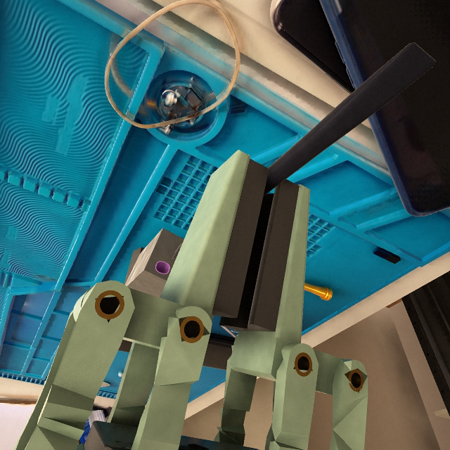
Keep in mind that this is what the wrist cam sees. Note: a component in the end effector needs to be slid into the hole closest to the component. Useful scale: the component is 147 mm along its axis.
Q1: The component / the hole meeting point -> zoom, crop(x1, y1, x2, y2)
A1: crop(110, 220, 210, 320)
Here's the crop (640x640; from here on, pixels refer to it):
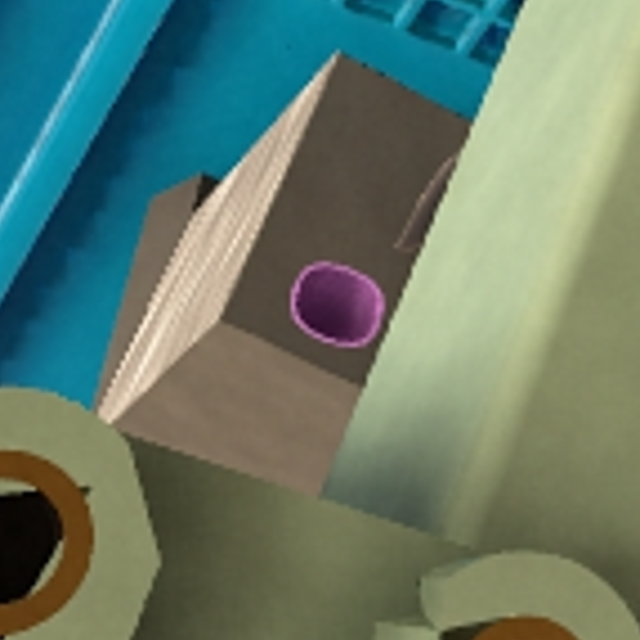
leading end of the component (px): (399, 249)
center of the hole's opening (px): (337, 304)
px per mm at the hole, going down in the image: 9.4
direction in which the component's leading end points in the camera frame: [-0.48, 0.37, 0.79]
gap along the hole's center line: 31.3 mm
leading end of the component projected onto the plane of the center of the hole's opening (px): (285, 347)
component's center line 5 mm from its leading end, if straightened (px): (420, 231)

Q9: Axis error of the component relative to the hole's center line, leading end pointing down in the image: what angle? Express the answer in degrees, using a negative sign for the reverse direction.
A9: -1

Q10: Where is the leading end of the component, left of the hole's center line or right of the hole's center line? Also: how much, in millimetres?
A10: left, 5.0 mm

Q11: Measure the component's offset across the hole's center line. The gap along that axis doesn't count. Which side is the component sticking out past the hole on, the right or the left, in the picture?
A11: left

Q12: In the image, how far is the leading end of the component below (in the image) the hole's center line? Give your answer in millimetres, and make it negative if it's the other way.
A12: 5.3

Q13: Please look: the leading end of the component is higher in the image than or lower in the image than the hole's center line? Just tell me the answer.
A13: lower
